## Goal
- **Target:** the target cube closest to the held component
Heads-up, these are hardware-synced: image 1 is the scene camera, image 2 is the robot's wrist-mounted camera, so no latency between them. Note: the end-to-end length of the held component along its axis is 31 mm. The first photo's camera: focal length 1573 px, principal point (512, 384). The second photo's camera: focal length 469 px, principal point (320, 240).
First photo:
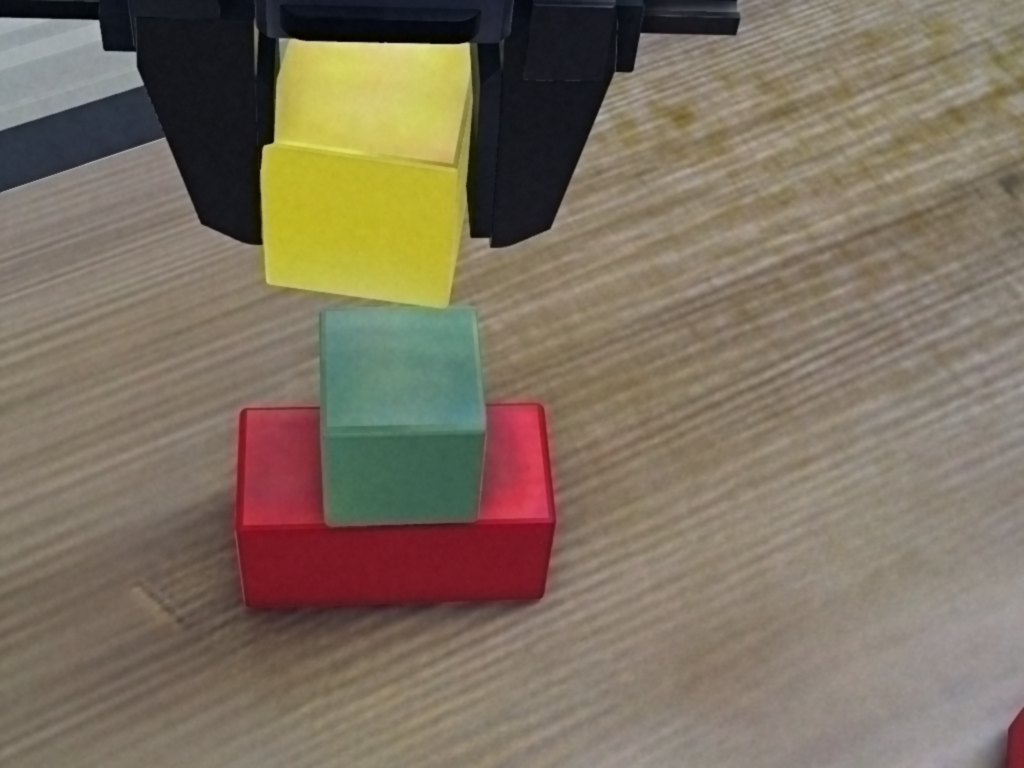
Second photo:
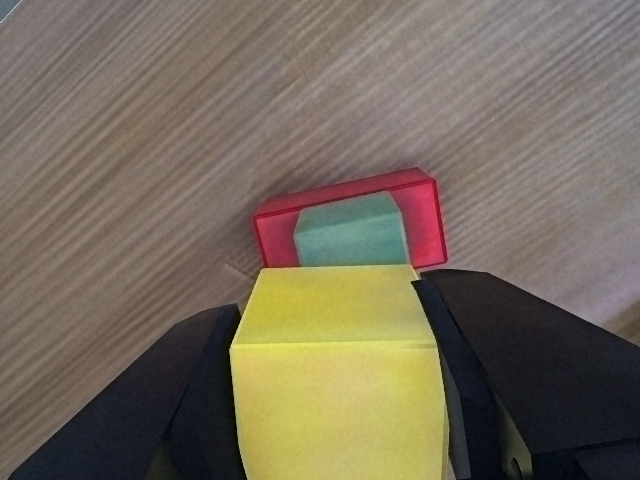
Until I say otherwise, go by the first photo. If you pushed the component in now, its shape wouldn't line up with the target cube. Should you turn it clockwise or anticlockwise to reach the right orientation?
Turn it anticlockwise.
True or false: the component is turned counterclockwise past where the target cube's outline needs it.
False
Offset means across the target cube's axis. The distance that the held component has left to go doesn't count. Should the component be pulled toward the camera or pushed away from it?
pulled
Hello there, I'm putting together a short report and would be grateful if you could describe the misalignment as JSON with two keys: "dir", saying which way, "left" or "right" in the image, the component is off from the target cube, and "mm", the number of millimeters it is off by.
{"dir": "left", "mm": 5.3}
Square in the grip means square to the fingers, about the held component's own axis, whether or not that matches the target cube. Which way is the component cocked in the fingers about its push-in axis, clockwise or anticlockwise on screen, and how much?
clockwise, 10.1°
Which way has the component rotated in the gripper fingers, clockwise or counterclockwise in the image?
Clockwise
